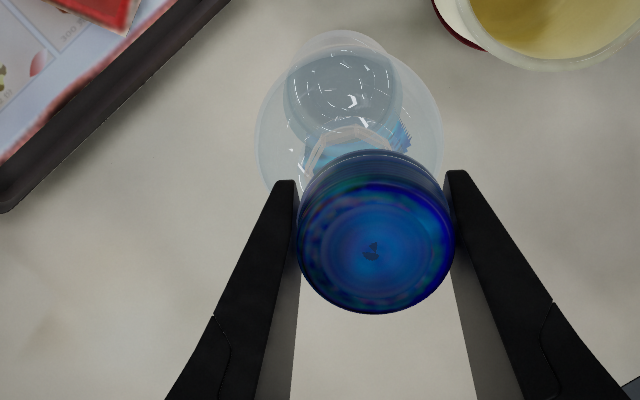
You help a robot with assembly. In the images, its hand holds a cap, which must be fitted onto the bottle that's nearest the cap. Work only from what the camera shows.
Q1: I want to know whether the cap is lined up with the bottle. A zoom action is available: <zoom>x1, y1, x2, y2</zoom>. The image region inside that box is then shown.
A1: <zoom>210, 40, 460, 290</zoom>
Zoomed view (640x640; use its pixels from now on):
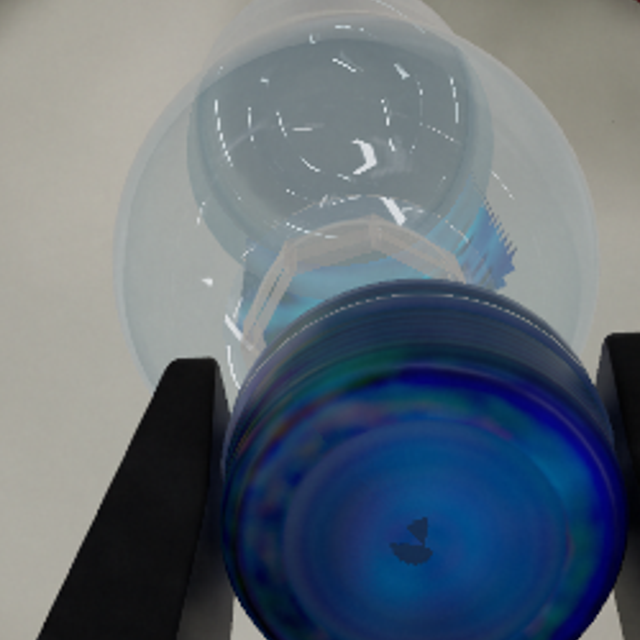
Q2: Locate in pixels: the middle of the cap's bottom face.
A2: x=414, y=451
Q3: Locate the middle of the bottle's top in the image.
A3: x=365, y=359
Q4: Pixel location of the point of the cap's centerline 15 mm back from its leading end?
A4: x=423, y=542
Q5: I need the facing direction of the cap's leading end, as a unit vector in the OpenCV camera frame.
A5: [0.04, -0.44, 0.90]
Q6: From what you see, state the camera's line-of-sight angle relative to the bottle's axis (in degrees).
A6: 18 deg
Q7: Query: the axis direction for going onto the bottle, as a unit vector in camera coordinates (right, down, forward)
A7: [0.02, -0.34, 0.94]
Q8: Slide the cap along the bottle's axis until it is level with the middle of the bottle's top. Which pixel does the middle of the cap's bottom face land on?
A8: x=391, y=335
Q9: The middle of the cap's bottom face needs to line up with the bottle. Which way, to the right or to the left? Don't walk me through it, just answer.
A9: Left
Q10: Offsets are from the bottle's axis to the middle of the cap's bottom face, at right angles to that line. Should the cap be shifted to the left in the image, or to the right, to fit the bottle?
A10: It should be shifted to the left.
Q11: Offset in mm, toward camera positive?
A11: 2 mm
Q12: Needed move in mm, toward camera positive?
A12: -2 mm
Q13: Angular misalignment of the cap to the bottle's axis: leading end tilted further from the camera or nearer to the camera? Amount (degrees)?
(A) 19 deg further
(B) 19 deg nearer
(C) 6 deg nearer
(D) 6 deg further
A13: C
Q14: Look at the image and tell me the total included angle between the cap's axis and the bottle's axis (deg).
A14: 6 deg
